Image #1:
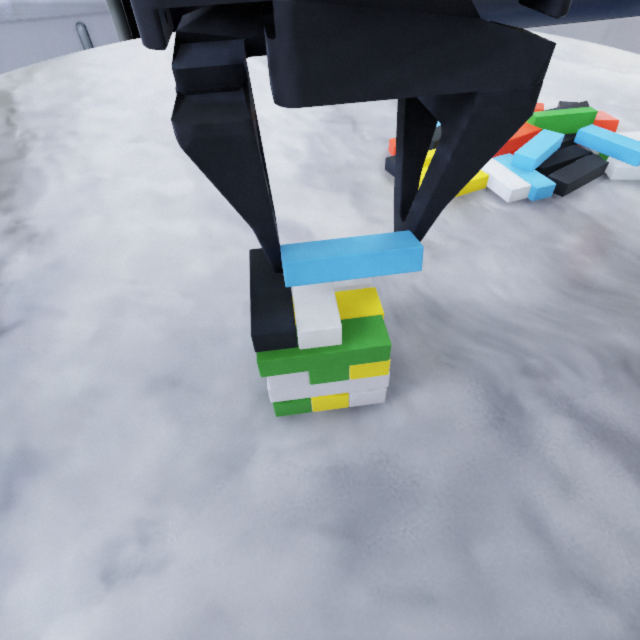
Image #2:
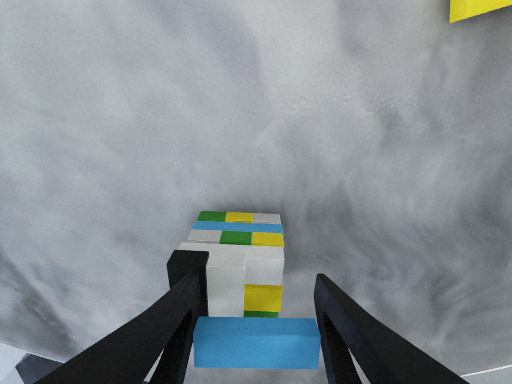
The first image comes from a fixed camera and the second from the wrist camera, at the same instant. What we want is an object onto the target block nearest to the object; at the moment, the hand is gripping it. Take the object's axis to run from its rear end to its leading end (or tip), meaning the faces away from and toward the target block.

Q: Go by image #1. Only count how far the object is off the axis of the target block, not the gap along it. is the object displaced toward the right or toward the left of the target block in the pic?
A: toward the left
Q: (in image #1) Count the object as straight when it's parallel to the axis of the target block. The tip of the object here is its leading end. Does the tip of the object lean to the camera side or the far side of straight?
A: It leans to the camera side, by 13°.
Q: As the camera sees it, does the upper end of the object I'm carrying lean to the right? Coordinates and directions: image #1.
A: No
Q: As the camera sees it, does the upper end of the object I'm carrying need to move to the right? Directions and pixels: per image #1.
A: Yes
